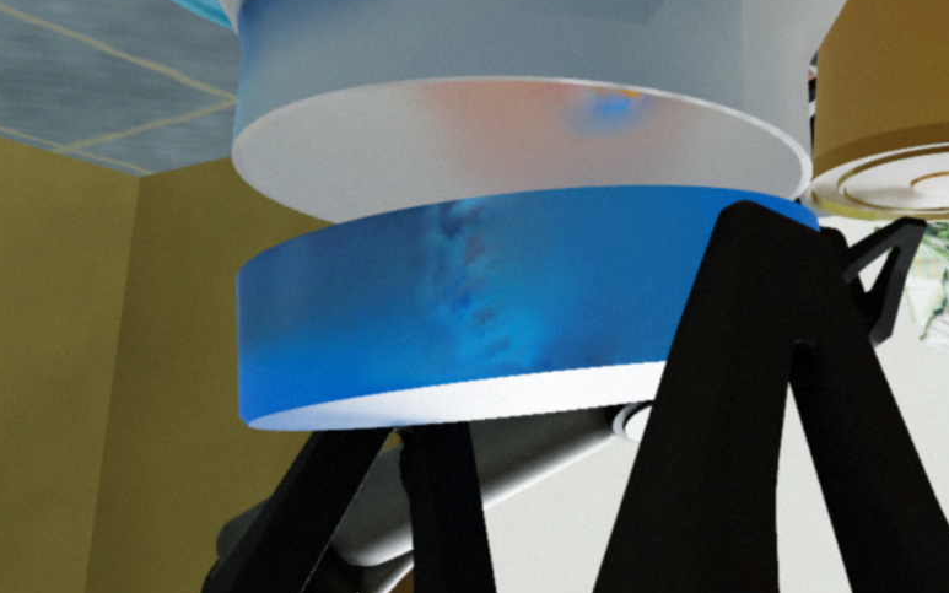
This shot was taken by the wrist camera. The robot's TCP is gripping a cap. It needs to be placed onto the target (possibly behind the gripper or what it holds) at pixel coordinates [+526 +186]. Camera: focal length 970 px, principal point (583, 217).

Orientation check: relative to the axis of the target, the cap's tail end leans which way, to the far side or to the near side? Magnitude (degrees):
0 degrees

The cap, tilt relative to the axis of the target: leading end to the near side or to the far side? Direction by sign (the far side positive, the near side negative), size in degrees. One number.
0

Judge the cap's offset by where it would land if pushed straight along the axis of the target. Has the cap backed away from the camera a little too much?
Yes
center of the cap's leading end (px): (533, 267)
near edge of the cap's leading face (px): (537, 190)
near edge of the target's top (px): (527, 75)
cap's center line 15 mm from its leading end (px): (544, 375)
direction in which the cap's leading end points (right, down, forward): [-0.11, -0.96, 0.24]
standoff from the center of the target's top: 8.1 mm
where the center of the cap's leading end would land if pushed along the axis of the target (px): (535, 211)
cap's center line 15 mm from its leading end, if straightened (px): (530, 376)
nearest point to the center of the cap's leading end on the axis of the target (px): (524, 247)
